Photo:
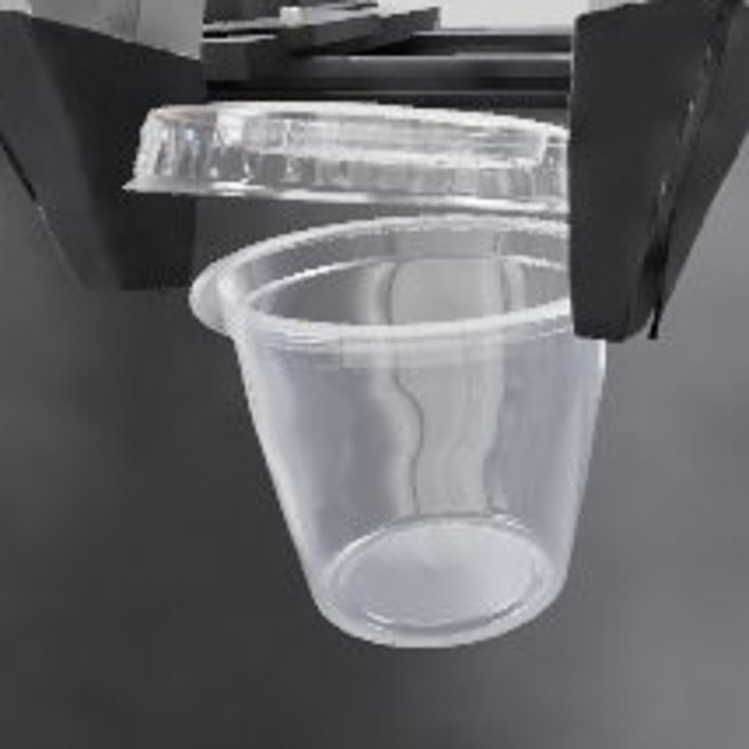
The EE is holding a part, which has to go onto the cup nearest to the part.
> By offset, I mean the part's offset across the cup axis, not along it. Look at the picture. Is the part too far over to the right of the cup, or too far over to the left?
left
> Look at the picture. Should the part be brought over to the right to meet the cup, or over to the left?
right
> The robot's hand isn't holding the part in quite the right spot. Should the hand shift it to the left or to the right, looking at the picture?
It should shift it to the right.
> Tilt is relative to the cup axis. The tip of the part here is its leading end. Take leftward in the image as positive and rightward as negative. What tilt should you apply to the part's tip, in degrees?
-6°
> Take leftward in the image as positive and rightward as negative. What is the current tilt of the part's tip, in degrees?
6°
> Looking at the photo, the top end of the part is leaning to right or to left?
right
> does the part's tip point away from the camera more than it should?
no
